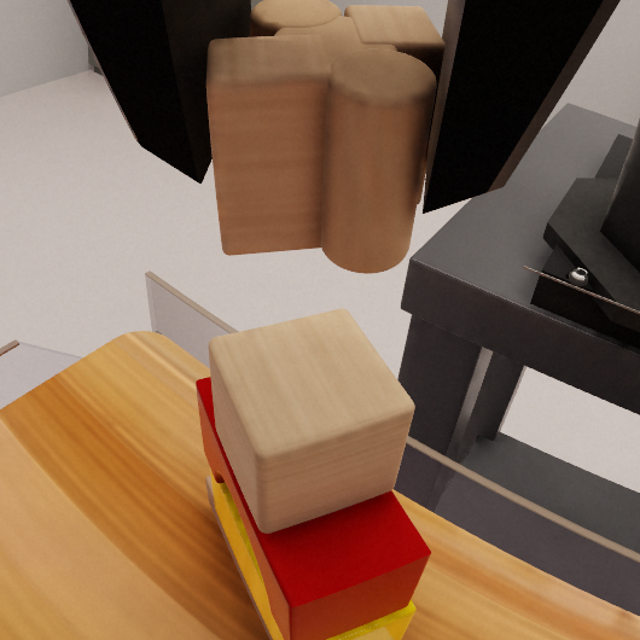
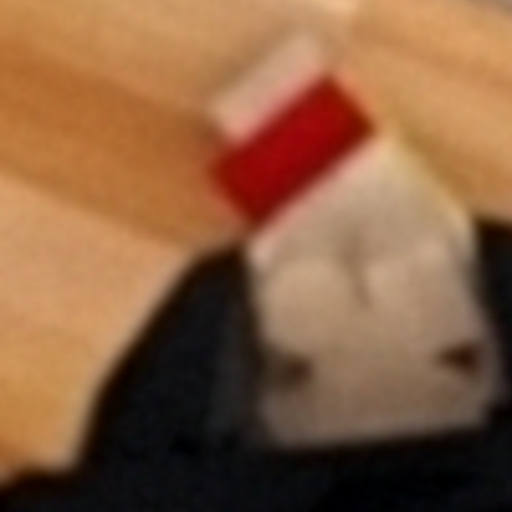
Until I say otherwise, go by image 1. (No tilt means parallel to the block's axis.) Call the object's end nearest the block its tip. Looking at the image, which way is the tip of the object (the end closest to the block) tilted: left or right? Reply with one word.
right
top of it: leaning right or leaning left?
left
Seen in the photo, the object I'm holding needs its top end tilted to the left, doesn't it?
No
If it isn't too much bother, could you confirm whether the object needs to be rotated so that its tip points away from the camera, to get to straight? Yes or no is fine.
No
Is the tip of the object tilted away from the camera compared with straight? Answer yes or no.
yes
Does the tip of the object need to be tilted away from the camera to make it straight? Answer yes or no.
no
